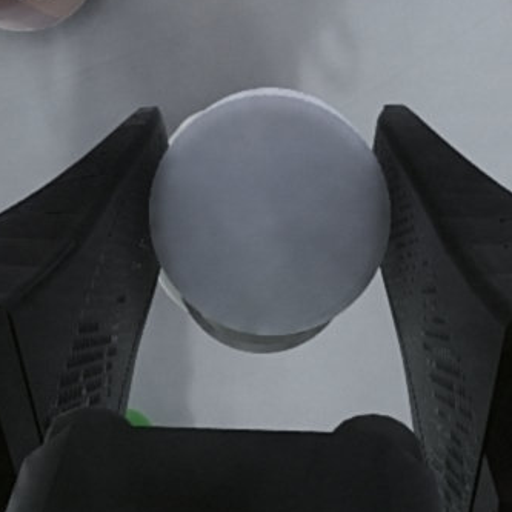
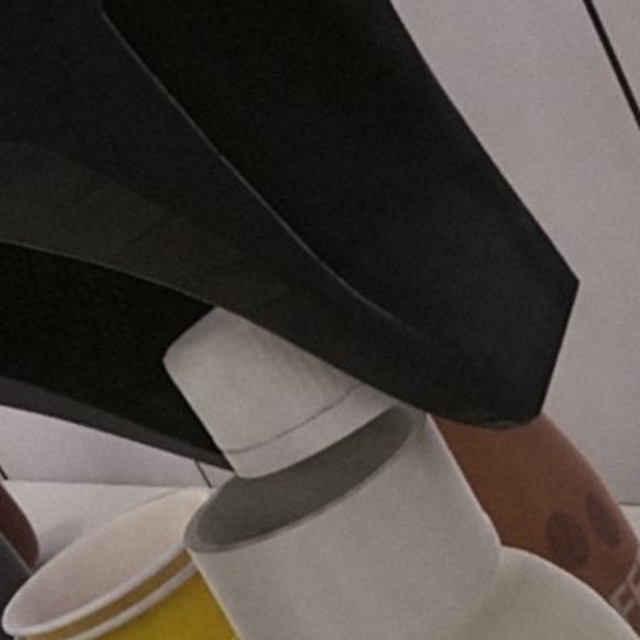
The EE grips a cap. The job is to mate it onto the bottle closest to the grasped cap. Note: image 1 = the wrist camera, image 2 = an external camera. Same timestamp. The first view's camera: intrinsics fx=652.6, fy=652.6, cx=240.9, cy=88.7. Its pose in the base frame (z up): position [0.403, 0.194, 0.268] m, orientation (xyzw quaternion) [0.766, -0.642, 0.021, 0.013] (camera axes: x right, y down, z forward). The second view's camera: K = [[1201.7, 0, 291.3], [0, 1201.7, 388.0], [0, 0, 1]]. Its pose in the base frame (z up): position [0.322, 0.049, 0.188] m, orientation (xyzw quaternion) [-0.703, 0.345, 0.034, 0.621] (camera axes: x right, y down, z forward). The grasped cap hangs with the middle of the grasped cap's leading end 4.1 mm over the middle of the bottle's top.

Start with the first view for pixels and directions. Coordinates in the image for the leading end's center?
(270, 194)

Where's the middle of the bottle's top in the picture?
(264, 265)

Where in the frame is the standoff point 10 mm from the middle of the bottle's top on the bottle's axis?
(269, 280)

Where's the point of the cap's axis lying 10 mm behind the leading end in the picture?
(269, 206)

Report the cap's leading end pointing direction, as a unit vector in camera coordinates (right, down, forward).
[0.06, -0.04, 1.00]

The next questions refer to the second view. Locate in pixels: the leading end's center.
(364, 383)

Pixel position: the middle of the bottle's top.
(303, 472)

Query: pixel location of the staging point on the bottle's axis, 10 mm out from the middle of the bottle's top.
(263, 402)

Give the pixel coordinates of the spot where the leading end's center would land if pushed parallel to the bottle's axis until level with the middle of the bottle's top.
(379, 411)

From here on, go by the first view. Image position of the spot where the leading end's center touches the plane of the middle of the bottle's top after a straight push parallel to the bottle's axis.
(268, 191)

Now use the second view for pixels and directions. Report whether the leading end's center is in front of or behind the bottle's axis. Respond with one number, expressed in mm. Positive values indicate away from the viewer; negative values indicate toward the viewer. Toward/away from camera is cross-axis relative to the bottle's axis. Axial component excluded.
7.2

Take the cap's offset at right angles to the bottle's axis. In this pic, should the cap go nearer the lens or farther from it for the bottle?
Nearer

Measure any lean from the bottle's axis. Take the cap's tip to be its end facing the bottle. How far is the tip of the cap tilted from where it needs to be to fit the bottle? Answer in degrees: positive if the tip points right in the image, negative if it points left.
+6°

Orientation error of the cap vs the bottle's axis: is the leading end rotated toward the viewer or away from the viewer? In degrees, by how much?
toward, 4°

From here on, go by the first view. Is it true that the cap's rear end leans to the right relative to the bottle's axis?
no
